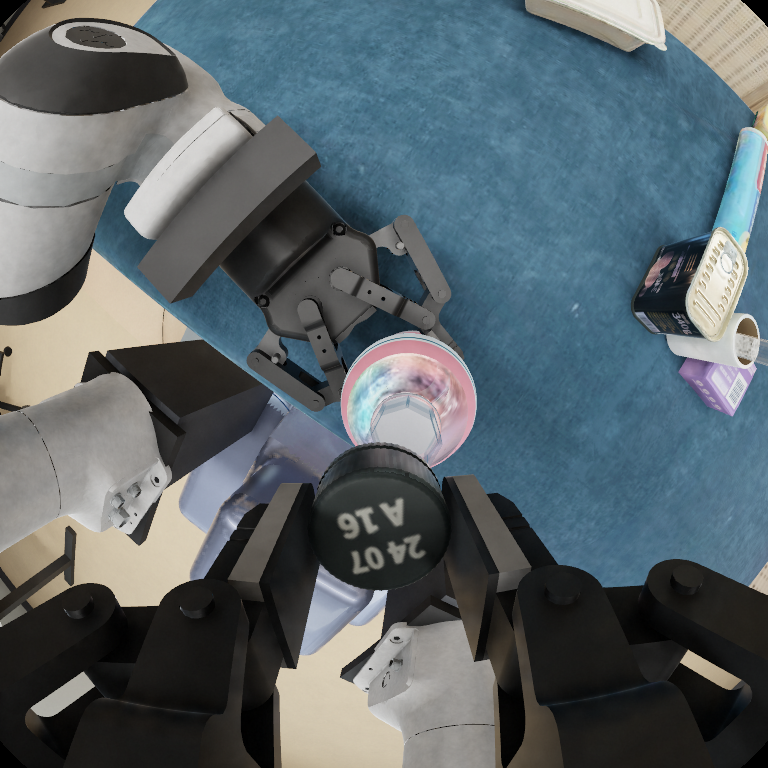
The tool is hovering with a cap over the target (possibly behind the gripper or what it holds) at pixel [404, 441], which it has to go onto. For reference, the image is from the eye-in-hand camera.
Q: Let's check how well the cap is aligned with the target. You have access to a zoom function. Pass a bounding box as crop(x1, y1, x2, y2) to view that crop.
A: crop(280, 320, 500, 540)
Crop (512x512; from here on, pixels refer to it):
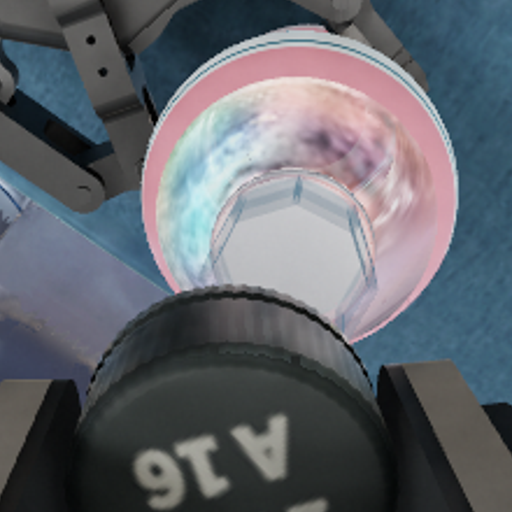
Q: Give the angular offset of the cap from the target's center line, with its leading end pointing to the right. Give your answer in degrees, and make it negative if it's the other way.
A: -6.0
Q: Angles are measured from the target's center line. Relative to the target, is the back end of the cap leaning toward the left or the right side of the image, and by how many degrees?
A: Toward the right side, 6.0 degrees
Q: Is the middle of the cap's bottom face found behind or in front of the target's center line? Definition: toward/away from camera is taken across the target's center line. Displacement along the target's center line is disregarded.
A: Behind
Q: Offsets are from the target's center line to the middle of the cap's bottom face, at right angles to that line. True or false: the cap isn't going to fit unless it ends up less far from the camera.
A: True
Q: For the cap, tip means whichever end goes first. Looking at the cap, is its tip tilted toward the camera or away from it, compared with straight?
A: away
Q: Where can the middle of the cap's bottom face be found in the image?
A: (230, 420)
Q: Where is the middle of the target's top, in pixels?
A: (288, 282)
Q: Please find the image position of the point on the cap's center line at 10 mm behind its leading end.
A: (231, 462)
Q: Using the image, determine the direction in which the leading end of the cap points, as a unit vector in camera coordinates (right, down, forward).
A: [-0.02, -0.10, 0.99]
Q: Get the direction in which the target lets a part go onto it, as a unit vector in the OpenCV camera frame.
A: [0.10, -0.16, 0.98]
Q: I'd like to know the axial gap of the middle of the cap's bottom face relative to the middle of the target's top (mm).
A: 34.2
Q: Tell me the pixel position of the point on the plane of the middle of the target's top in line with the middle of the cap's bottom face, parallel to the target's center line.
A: (255, 311)
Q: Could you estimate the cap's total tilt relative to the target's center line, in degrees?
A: 7.4
